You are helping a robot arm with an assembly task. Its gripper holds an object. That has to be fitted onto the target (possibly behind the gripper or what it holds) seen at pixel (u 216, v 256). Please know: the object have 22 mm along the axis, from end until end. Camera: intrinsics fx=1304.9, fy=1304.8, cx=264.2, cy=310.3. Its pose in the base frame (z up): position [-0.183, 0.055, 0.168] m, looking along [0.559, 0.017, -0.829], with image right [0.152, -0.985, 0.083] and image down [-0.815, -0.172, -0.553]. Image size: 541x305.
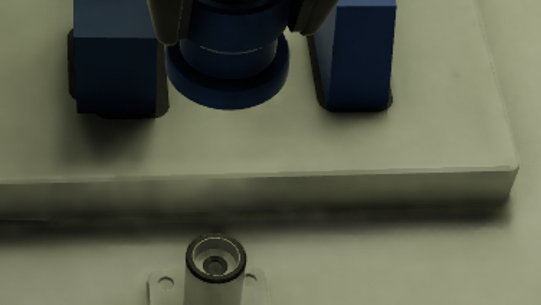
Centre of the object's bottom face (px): [226, 68]
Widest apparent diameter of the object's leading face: 124 px
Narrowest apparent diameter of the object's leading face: 88 px
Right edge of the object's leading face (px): [288, 73]
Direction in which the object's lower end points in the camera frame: [-0.07, 0.56, 0.83]
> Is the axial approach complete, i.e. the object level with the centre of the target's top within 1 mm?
No
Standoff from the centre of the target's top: 31 mm
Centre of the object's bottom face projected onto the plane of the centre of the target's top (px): [213, 228]
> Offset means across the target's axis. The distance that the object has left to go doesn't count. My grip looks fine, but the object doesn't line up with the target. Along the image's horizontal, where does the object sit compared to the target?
To the left of it.
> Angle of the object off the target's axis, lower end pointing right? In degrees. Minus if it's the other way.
1
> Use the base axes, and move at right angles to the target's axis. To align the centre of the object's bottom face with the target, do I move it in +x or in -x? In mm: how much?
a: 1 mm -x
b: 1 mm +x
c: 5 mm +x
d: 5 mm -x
d
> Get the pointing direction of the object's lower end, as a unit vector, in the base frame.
[-0.01, -0.02, -1.00]
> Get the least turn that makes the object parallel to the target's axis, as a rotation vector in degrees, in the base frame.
[1, 0, 0]
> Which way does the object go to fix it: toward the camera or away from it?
Toward the camera, 5 mm.
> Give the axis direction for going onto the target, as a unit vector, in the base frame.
[0.00, 0.00, -1.00]
